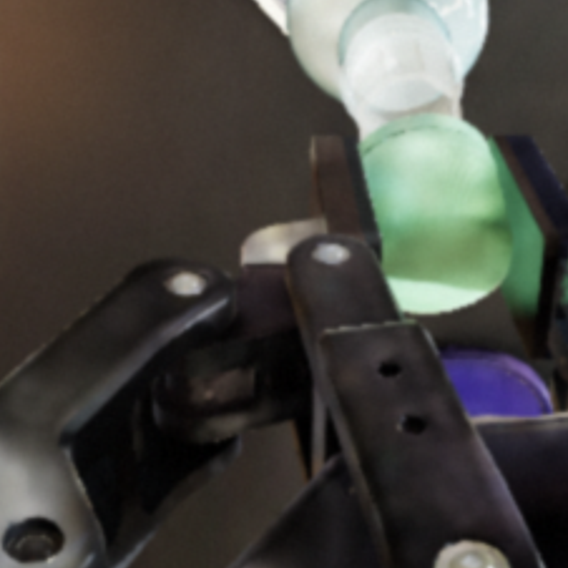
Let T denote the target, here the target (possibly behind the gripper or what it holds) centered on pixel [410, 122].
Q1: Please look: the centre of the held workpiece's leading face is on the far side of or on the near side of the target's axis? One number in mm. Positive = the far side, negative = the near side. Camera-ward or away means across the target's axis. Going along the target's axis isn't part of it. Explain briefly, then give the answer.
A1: Leading end at [419, 167], target at [410, 122]
Gap along the axis ≈ 15.4 mm
Pushed straight on, it lands at [412, 131]
Its miss has a component of 9.5 px to the far side
Scale that way ≈ 4.93 px/mm
Offset = 9.5 / 4.93 = 1.9 mm
So: 1.9
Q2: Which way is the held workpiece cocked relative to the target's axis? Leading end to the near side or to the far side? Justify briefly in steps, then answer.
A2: Leading end at [419, 167]
20 mm back along its center line: [436, 255]
If it were straight, that would be at [430, 223]
The difference has a component of 35.9 px to the far side
At about 5.52 px/mm, that's 35.9 / 5.52 = 6.5 mm
Its back end leans asin(6.5 / 20) = 19° that way, so its leading end points to the near side
So: near side
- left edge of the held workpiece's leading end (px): [349, 181]
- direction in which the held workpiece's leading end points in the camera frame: [-0.03, -0.68, 0.73]
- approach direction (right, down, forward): [0.04, -0.42, 0.91]
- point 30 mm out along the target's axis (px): [425, 196]
